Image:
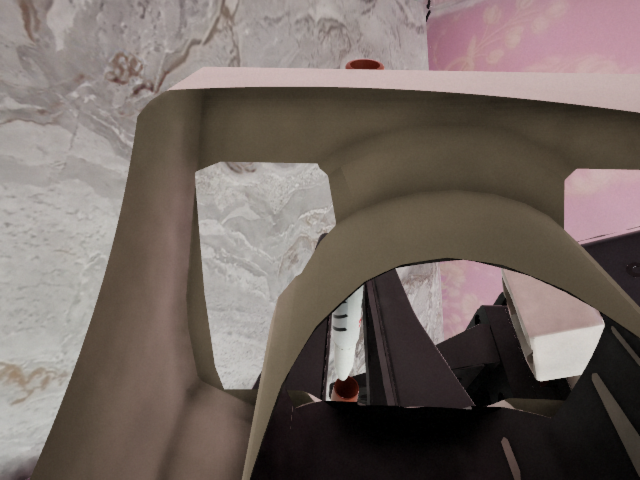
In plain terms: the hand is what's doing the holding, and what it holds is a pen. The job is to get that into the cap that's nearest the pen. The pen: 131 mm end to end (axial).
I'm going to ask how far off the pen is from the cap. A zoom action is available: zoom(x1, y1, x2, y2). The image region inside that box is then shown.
zoom(290, 320, 390, 420)
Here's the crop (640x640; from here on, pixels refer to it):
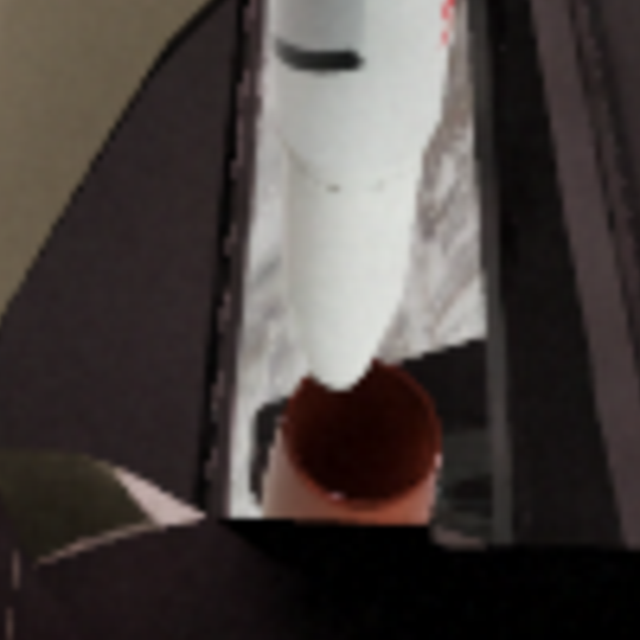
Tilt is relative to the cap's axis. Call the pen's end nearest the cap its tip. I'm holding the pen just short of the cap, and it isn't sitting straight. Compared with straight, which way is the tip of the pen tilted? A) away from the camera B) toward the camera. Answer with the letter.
B
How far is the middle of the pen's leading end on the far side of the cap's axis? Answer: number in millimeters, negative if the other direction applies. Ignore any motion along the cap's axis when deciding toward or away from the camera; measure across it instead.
+1
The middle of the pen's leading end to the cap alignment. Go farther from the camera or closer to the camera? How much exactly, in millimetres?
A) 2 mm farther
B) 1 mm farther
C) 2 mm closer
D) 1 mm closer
D
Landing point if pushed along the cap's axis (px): (329, 412)
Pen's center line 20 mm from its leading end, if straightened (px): (361, 244)
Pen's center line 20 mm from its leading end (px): (347, 213)
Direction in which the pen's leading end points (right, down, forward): [0.00, 0.74, 0.67]
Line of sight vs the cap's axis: 23 degrees
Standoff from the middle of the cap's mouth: 5 mm
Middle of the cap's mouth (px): (361, 431)
